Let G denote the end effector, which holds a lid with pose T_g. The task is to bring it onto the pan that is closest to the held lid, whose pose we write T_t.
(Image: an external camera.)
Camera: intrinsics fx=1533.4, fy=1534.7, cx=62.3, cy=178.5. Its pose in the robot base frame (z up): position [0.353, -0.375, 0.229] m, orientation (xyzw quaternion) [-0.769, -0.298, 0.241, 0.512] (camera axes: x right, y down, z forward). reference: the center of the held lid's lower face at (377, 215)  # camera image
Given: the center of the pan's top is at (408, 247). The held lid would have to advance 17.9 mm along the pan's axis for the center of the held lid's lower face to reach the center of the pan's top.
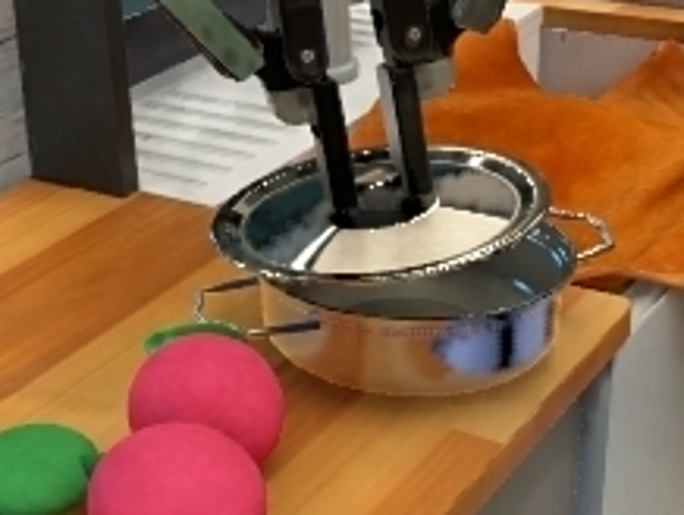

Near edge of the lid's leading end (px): (375, 289)
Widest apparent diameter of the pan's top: 330 px
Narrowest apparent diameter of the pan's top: 132 px
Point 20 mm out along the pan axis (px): (409, 187)
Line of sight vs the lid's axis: 66°
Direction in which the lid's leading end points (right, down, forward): [0.19, 0.92, 0.35]
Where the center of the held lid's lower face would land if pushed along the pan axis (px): (377, 270)
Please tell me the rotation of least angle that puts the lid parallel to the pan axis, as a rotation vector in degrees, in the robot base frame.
[-5, 5, 0]
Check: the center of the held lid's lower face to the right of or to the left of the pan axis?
Left
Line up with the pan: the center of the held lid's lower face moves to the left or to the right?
Right
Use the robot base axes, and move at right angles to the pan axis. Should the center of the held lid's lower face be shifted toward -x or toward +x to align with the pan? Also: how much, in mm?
-x, 1.7 mm
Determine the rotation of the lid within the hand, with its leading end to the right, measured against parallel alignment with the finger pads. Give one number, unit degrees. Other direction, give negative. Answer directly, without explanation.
0
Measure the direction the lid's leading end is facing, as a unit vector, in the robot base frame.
[0.09, 0.08, -0.99]
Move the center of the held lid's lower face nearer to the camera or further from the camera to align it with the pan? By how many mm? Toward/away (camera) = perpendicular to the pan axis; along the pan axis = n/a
Unclear from this view: probably between 16.0 mm further and 26.0 mm further. A closer look or another angle would help.
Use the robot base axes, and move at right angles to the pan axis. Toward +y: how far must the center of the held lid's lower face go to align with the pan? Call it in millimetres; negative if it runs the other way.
19.5
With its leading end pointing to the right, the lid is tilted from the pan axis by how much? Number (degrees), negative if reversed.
7
